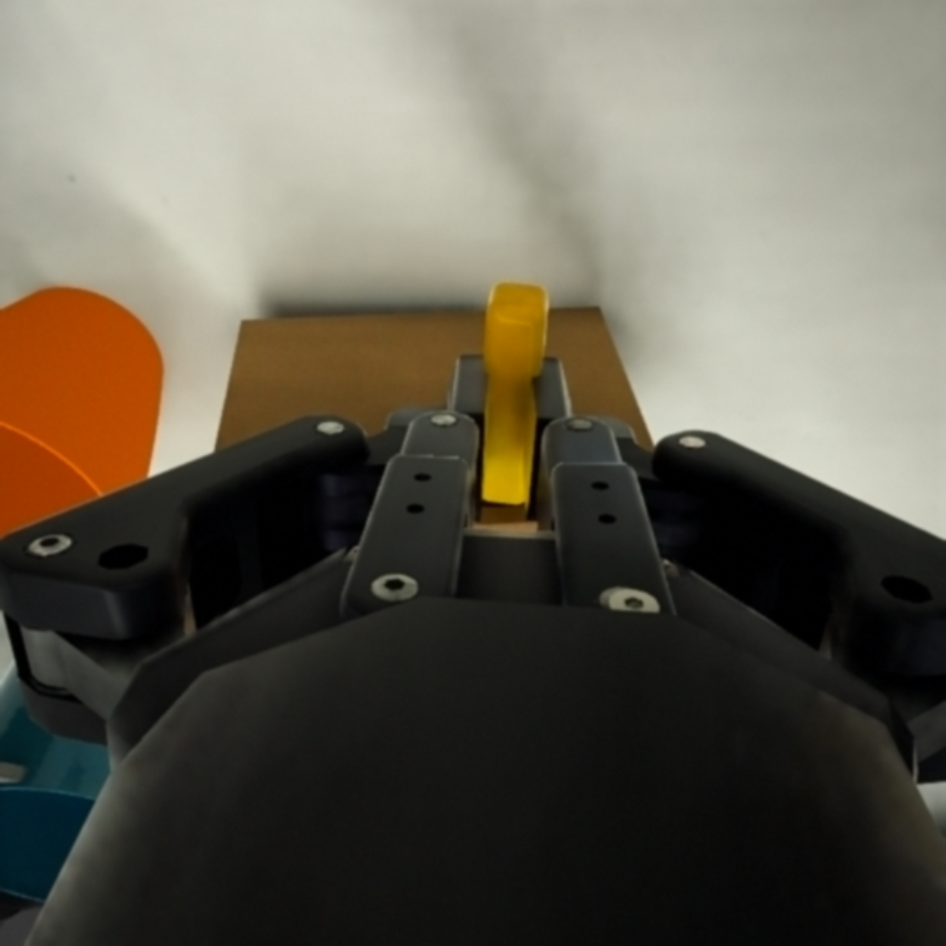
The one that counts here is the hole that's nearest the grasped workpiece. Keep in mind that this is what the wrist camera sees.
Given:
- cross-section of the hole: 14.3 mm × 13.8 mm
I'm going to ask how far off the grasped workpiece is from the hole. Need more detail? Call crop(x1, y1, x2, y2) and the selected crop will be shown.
crop(420, 320, 660, 560)
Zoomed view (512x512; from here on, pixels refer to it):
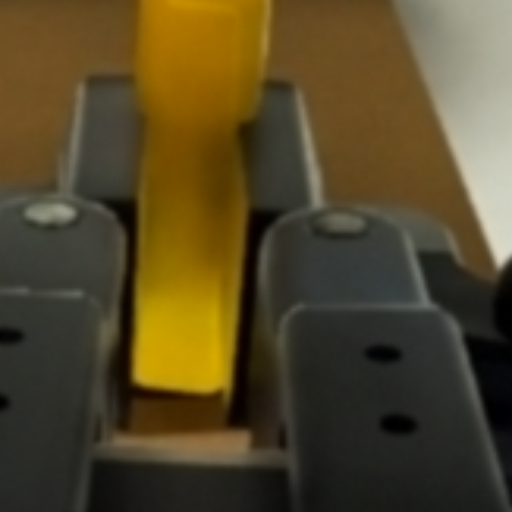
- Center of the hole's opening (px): (176, 356)
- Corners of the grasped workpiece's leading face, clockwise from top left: (137, 325), (232, 336), (224, 404), (125, 393)
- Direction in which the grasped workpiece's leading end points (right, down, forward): [-0.02, 0.73, 0.68]
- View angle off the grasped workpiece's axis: 46 degrees
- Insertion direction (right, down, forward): [-0.01, 0.75, 0.66]
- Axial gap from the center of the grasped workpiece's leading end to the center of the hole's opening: 1.5 mm
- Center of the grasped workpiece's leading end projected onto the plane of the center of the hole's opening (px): (179, 374)

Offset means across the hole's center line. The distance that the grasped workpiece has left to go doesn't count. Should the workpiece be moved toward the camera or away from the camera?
away from the camera

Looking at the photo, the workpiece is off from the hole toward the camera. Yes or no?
Yes

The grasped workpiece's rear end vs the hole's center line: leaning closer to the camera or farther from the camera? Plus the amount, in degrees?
1 degree closer

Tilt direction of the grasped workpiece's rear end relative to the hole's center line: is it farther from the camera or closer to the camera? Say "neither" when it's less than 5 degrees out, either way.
neither

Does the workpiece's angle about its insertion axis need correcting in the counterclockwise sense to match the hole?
Yes.

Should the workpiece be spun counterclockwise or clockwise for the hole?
Counterclockwise

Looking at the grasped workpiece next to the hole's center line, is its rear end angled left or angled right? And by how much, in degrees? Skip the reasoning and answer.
1 degree right

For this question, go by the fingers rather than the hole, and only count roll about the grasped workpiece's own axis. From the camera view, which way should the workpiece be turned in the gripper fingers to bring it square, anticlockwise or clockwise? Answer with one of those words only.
anticlockwise

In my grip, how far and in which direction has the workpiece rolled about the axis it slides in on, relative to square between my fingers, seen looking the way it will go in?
5° clockwise
